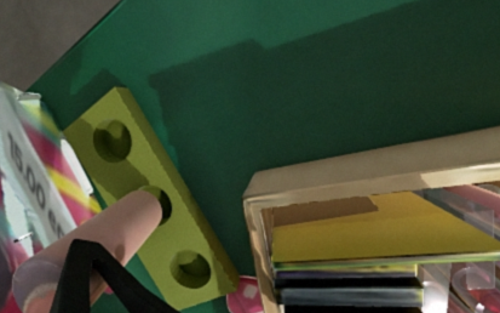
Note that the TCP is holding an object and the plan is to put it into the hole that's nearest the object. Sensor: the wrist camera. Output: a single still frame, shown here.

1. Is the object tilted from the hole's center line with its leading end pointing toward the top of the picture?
No
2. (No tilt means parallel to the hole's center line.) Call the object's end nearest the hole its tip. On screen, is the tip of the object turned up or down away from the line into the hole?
down
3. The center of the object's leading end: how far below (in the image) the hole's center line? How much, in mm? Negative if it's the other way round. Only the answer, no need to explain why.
-1.5
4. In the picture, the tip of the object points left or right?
left
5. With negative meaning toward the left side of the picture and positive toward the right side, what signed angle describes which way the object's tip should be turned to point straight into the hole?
+4.8°
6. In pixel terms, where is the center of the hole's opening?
(151,206)
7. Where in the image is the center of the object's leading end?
(141,210)
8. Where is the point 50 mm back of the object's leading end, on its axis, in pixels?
(117,232)
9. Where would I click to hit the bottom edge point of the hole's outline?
(151,226)
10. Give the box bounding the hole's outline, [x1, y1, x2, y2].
[131, 185, 171, 226]
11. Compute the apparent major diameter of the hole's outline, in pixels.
43 px
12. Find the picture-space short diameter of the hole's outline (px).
38 px
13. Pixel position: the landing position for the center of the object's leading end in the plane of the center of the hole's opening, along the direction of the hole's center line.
(149,204)
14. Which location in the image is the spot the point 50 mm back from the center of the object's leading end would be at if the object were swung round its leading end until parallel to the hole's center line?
(112,233)
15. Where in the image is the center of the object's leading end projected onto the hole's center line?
(143,212)
